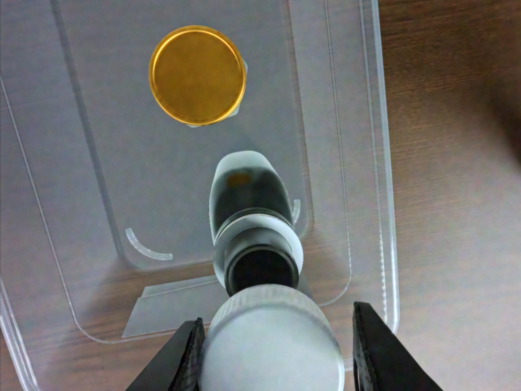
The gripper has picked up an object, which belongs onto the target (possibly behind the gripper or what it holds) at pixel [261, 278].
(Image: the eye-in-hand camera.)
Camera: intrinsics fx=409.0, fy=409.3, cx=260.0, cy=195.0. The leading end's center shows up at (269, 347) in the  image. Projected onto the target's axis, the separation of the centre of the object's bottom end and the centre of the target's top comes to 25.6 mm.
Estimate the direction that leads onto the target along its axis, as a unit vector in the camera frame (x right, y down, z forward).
[-0.07, -0.22, 0.97]
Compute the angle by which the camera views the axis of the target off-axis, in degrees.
24.6 deg
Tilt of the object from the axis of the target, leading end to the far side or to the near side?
Far side
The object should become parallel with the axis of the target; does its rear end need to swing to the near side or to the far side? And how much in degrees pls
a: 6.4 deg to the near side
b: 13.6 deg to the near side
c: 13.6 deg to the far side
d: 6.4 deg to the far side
c
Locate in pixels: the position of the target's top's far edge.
(267, 312)
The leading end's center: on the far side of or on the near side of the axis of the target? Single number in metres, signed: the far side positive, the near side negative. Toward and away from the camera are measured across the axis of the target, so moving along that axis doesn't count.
0.0058
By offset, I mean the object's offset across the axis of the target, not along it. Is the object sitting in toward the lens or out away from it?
out
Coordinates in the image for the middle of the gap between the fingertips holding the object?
(272, 344)
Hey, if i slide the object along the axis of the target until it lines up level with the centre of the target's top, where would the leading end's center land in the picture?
(261, 297)
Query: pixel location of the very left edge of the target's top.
(224, 285)
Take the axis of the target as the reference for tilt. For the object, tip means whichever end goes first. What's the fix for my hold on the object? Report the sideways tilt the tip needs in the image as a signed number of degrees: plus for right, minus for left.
-2.3°
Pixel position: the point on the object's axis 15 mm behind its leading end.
(270, 374)
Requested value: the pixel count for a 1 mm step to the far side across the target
3.2
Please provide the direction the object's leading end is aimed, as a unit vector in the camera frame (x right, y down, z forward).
[0.01, 0.01, 1.00]
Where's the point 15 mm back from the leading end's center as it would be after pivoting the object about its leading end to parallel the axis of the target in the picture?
(276, 390)
